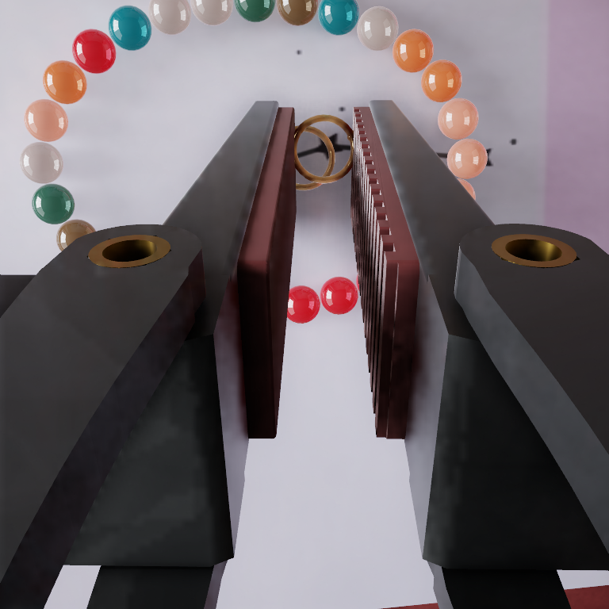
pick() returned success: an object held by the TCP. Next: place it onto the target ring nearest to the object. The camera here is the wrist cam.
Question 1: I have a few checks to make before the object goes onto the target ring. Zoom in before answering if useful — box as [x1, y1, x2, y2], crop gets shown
[240, 60, 400, 220]
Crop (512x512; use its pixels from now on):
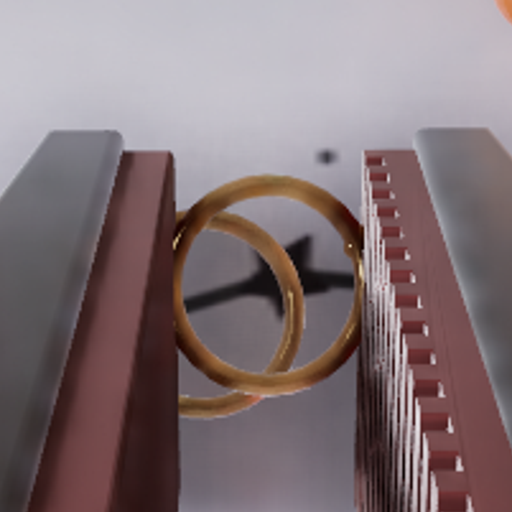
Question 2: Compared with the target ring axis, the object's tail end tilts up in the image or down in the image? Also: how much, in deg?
down, 3°
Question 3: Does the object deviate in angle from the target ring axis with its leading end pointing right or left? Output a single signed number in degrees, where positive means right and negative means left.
5
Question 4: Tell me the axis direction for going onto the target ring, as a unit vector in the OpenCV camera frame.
[-0.07, -0.19, 0.98]
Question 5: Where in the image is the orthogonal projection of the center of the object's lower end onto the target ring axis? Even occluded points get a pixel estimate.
(204, 305)
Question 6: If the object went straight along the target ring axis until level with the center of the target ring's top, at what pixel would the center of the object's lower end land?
(266, 287)
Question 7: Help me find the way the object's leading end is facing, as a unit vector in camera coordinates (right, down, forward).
[0.02, -0.24, 0.97]
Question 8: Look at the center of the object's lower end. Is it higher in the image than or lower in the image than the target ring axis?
higher
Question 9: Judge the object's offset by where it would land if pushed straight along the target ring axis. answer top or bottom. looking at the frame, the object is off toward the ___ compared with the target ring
top
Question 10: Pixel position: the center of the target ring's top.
(200, 307)
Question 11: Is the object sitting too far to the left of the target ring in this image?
No
